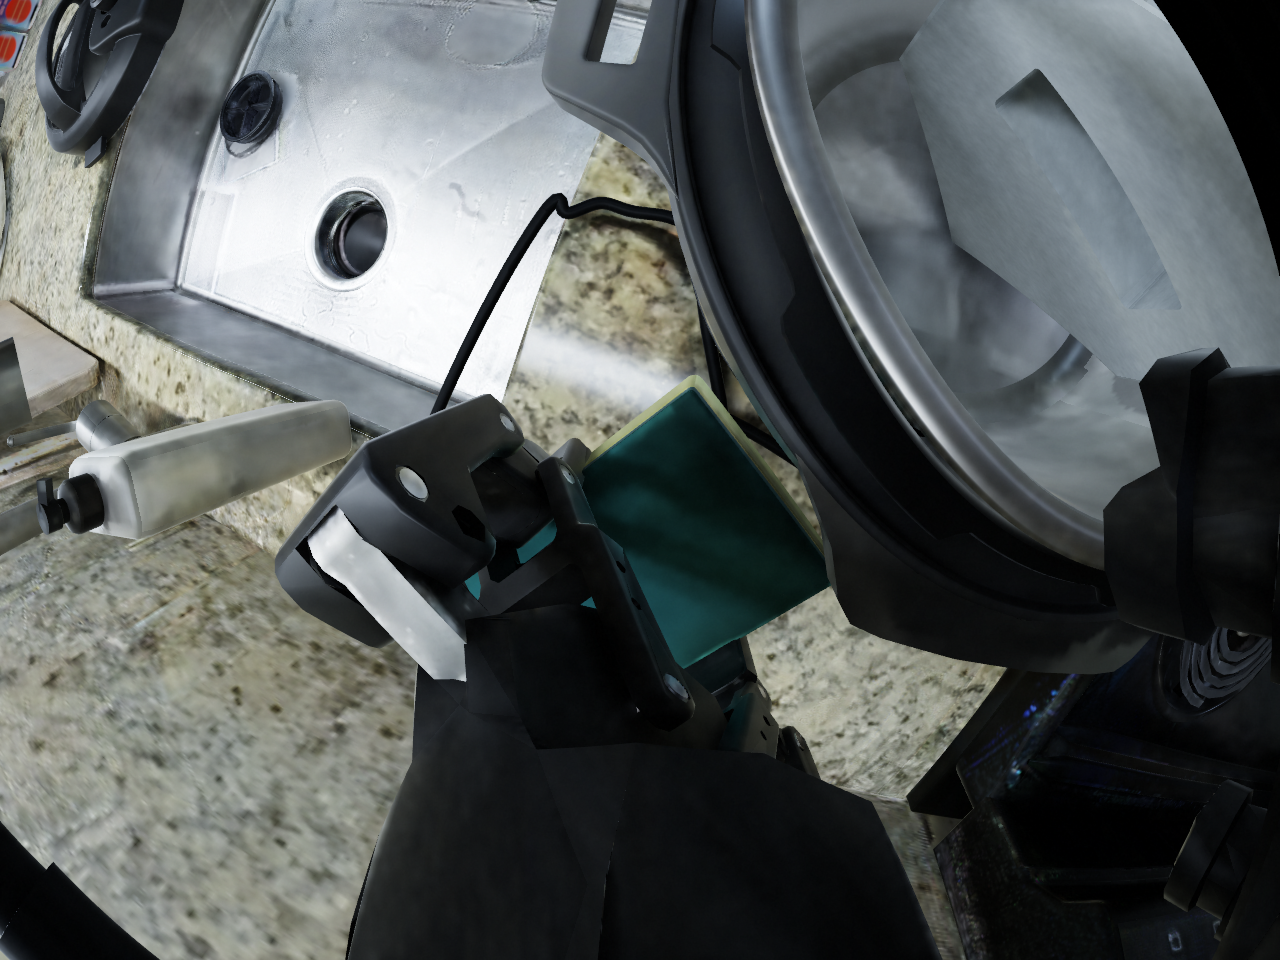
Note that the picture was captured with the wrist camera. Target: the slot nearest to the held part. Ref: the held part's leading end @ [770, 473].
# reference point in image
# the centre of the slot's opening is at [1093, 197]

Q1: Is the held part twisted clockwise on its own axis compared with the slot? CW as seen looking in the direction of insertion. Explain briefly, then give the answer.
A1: Across its leading end, its midline runs from [694, 377] to [833, 558]
Matched to the slot, that would run from [694, 375] to [835, 563]
So it's rolled about 5° clockwise
Final answer: yes
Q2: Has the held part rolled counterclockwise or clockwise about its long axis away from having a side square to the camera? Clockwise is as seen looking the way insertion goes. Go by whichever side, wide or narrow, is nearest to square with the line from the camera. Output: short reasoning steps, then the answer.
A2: Across its leading end, its midline runs from [694, 377] to [833, 558]
Square to the camera, that would run from [700, 374] to [836, 575]
So it's rolled about 21° clockwise
Final answer: clockwise
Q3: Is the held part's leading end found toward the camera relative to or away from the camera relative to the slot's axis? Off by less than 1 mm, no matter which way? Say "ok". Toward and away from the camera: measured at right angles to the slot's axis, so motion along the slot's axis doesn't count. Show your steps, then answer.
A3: Leading end at [770, 473], slot at [1093, 197]
Gap along the axis ≈ 118.1 mm
Pushed straight in, it lands at [1059, 229]
Its miss has a component of 45.5 px away from the camera
Scale that way ≈ 1.87 px/mm
Offset = 45.5 / 1.87 = 24.3 mm
Final answer: away
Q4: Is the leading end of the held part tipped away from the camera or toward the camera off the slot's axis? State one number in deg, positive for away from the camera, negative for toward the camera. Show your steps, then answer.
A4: If it were straight, the held part would be seen about 95° from end-on
It's seen about 99° from end-on
Its tail end leans 99 - 95 = 4° away from the camera, so its leading end points toward the camera
Final answer: -4
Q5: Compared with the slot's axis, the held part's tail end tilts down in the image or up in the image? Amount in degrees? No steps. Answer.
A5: 4° up
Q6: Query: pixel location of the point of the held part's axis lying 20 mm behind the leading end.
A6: [713, 512]
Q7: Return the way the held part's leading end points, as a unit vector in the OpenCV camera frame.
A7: [0.76, -0.56, -0.34]
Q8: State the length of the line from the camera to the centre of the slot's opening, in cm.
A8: 16.7 cm
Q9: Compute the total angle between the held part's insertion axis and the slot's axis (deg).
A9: 5
